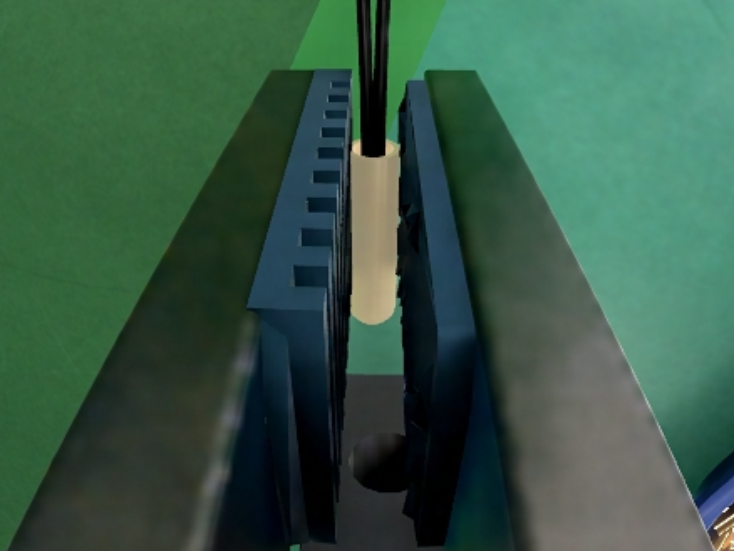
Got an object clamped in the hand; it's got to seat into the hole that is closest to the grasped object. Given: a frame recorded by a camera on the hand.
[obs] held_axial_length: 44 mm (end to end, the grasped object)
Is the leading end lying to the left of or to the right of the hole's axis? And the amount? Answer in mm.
Left, 2.8 mm

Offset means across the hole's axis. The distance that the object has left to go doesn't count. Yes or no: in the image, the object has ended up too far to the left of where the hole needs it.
Yes

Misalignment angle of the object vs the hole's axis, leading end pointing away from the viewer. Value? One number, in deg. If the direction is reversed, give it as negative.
0

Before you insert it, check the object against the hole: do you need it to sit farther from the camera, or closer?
Closer

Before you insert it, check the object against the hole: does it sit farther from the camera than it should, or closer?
Farther

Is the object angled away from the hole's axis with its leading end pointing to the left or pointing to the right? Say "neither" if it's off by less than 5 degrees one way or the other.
neither
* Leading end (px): (372, 315)
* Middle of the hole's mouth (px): (388, 461)
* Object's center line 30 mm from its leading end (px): (373, 86)
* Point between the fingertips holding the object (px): (373, 169)
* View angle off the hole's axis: 38 degrees
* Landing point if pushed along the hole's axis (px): (369, 445)
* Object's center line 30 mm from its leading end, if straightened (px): (375, 86)
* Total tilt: 1 degree
